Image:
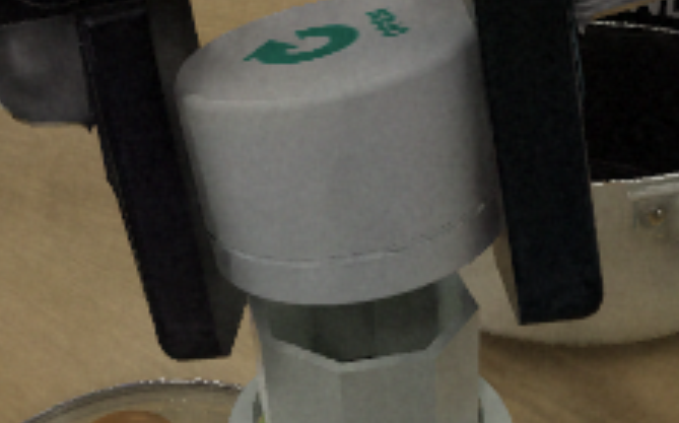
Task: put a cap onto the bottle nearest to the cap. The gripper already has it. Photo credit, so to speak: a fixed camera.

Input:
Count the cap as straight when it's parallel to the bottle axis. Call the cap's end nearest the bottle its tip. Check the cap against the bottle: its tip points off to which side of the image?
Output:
Right
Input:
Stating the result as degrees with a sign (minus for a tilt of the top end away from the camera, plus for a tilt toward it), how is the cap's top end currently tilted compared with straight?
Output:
-4°
